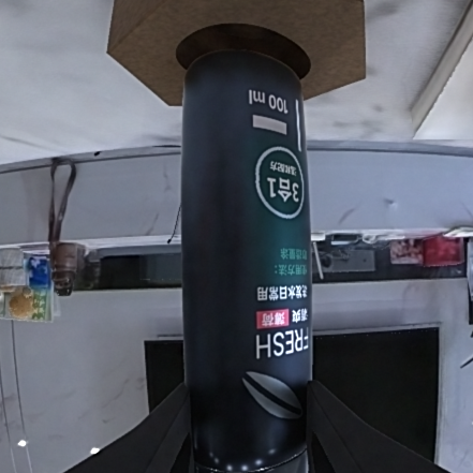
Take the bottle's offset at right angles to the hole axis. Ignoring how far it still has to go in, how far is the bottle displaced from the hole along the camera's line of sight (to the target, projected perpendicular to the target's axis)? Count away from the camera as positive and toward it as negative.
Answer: +3.6 mm
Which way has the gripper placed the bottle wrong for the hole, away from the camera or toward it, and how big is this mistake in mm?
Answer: Away from the camera, 3.6 mm.
